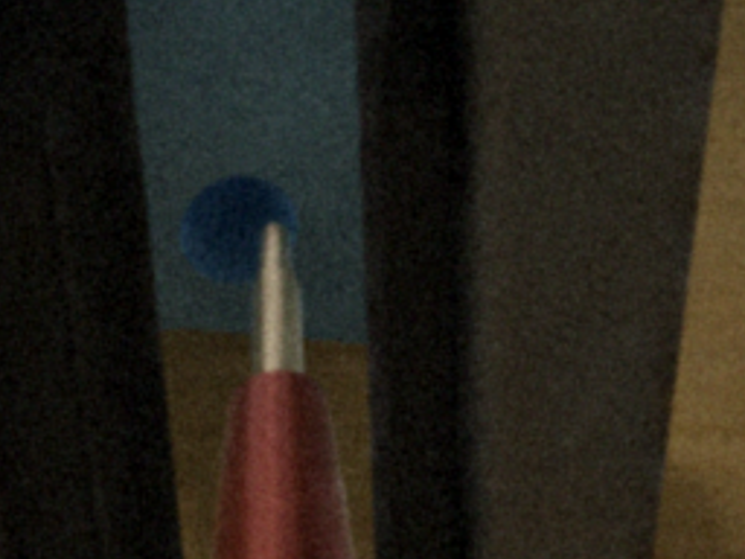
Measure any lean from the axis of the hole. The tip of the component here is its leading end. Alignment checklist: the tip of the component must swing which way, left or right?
left

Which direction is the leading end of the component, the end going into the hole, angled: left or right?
right

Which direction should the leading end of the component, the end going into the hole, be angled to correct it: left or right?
left

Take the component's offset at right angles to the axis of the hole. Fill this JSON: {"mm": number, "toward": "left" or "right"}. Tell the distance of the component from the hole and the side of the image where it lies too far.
{"mm": 2.7, "toward": "right"}

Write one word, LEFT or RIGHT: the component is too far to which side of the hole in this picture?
RIGHT

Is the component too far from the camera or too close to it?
Too close to the camera, by 3.2 mm.

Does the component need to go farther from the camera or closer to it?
Farther from the camera, by 3.2 mm.

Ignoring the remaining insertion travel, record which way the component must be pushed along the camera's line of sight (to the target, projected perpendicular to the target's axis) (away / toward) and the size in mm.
Away, 3.2 mm

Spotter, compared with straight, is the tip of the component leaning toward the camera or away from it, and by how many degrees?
Toward the camera, 9°
